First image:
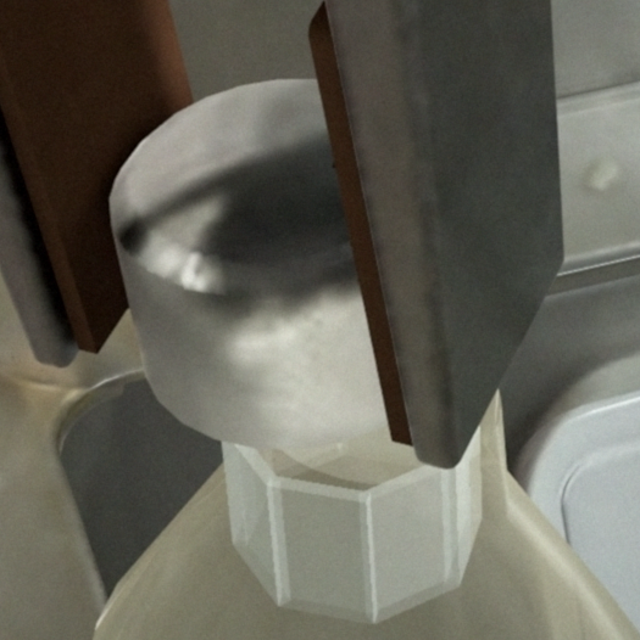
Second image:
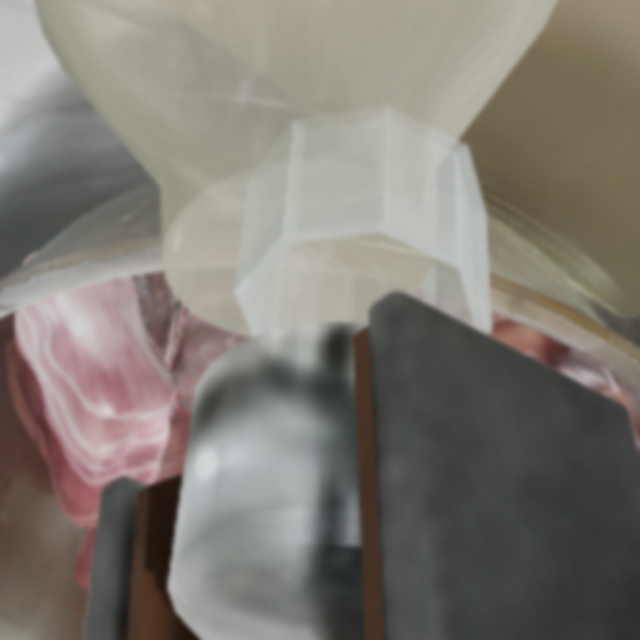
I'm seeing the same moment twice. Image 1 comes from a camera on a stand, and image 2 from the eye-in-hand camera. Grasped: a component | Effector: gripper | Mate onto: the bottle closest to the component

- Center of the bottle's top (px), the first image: (350, 410)
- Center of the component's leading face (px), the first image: (301, 334)
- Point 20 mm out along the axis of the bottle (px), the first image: (341, 247)
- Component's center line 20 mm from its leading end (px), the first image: (272, 166)
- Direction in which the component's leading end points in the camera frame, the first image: [0.16, 0.79, 0.59]
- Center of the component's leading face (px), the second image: (352, 423)
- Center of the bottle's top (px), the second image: (363, 312)
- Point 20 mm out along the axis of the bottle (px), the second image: (356, 485)
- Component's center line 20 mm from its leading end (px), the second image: (343, 628)
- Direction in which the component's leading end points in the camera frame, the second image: [0.14, -0.66, 0.73]
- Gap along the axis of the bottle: 10.1 mm
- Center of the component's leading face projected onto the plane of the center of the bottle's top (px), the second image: (356, 340)
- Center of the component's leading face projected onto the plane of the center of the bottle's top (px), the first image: (306, 415)
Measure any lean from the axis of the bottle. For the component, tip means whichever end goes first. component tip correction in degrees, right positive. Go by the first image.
-4.4
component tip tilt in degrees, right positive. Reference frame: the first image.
4.4
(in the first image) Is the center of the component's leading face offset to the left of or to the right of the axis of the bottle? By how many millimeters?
Left, 4.1 mm
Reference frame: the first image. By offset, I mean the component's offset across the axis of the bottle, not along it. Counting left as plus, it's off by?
4.1 mm
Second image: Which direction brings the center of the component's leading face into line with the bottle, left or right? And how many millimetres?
Right, 0.5 mm
